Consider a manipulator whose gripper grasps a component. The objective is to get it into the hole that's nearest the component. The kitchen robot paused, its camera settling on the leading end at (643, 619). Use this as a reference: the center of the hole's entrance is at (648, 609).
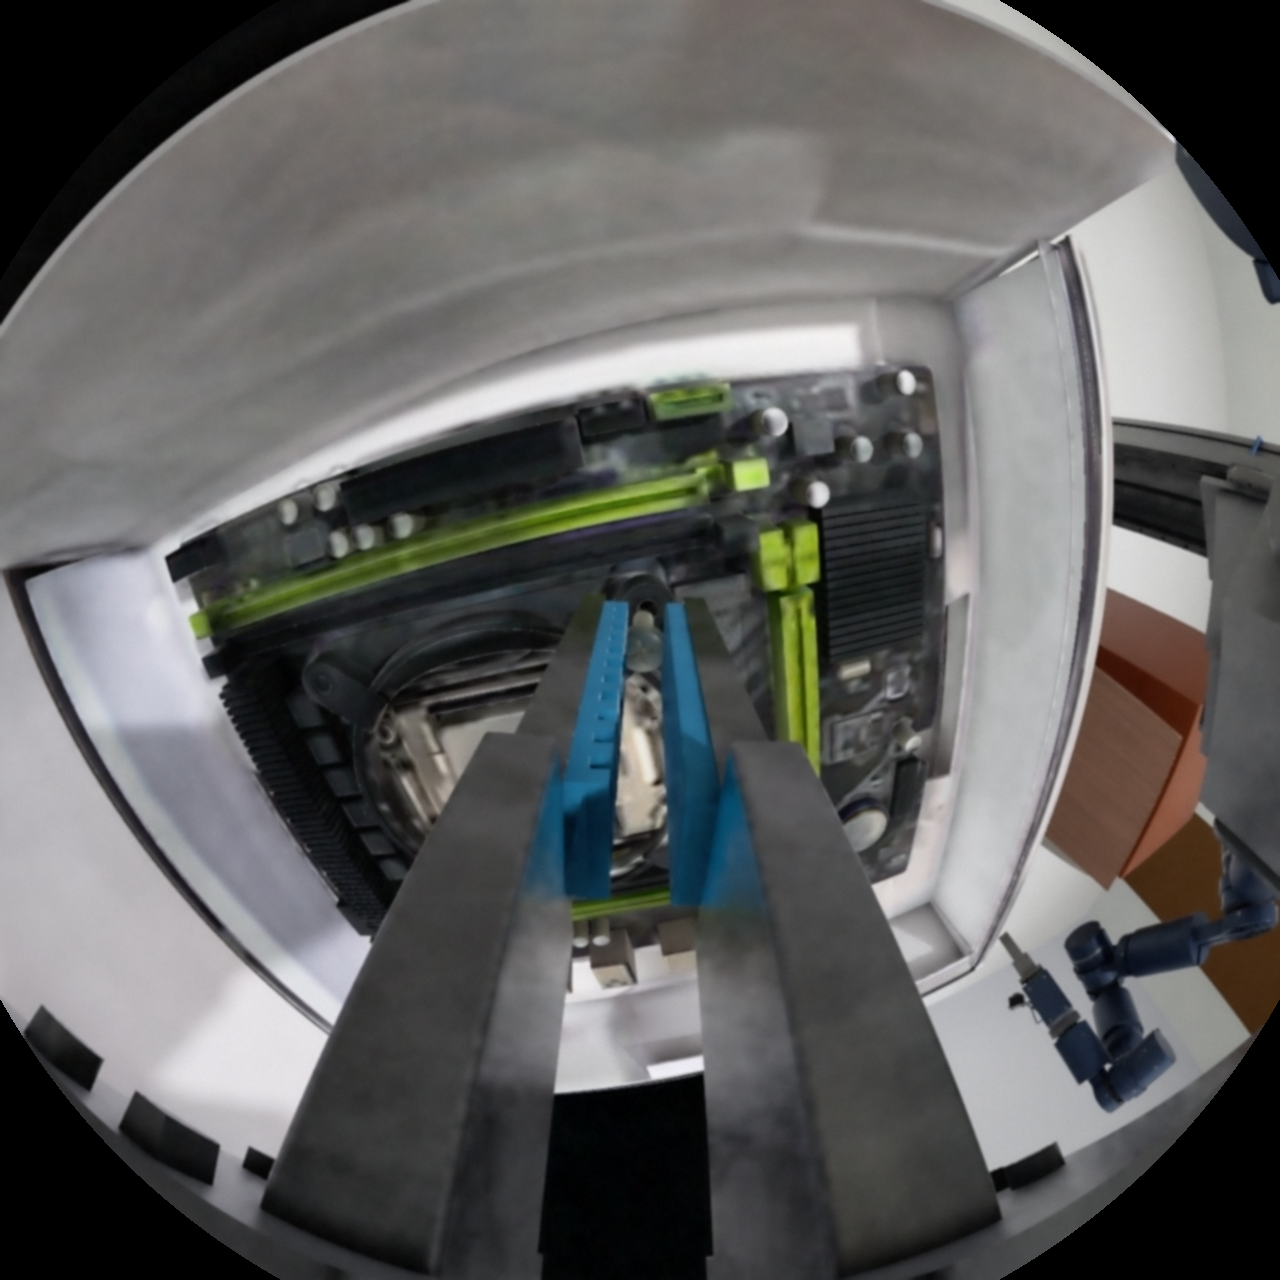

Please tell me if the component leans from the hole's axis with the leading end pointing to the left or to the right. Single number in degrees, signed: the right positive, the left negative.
7
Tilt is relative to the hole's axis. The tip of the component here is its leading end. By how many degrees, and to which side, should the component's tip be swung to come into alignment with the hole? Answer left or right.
7 degrees, left
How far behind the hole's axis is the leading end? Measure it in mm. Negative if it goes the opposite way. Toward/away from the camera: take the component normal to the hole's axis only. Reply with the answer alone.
-0.5
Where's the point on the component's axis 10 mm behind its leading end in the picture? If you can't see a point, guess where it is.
(642, 640)
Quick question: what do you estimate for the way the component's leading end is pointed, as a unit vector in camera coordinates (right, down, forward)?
[0.02, -0.41, 0.91]
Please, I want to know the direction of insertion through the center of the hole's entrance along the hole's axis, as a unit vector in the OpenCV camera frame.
[-0.10, -0.38, 0.92]
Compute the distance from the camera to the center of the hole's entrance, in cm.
10.5 cm
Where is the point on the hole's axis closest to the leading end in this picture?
(651, 619)
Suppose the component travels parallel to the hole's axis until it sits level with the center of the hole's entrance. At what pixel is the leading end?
(640, 609)
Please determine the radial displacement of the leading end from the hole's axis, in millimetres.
1.6
